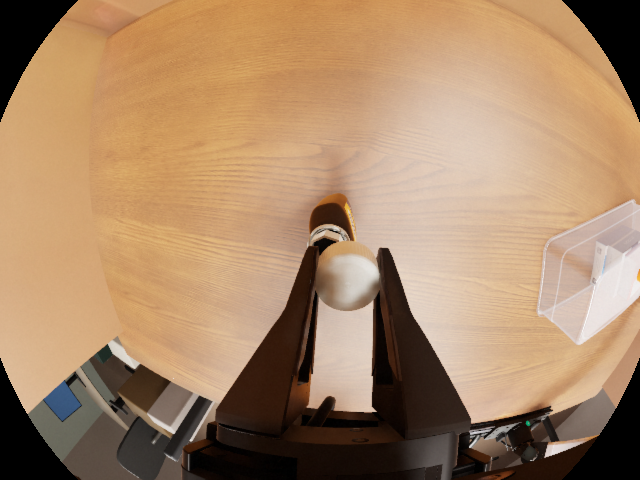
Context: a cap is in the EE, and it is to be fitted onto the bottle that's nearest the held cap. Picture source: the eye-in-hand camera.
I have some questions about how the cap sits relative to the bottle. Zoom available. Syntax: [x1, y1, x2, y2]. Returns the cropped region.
[280, 180, 450, 350]
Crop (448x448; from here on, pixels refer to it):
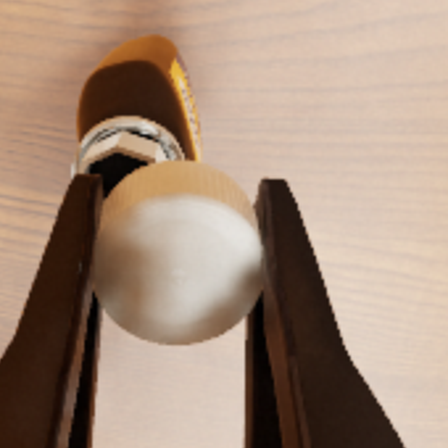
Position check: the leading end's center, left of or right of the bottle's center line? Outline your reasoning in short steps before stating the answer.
Leading end at [177, 235], bottle at [121, 194]
Gap along the axis ≈ 31.8 mm
Pushed straight on, it lands at [184, 176]
Its miss has a component of 56.9 px right
Scale that way ≈ 4.25 px/mm
Offset = 56.9 / 4.25 = 13.4 mm
Answer: right
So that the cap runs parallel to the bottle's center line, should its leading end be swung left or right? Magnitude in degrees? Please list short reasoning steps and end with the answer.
Leading end at [177, 235]
10 mm back along its center line: [177, 260]
If it were straight, that would be at [174, 260]
The difference has a component of 3.6 px right
At about 5.84 px/mm, that's 3.6 / 5.84 = 0.6 mm
Its back end leans asin(0.6 / 10) = 3° that way, so its leading end points left
Answer: right, 3°
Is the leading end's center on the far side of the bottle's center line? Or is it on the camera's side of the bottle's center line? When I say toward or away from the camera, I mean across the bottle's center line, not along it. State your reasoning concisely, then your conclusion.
Leading end at [177, 235], bottle at [121, 194]
Gap along the axis ≈ 31.8 mm
Pushed straight on, it lands at [184, 176]
Its miss has a component of 32.3 px towards the camera
Scale that way ≈ 3.96 px/mm
Offset = 32.3 / 3.96 = 8.2 mm
Answer: camera's side
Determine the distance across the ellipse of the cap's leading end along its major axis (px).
160 px
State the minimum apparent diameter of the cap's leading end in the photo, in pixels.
144 px
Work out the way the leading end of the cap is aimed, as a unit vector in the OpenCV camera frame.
[0.10, -0.32, 0.94]
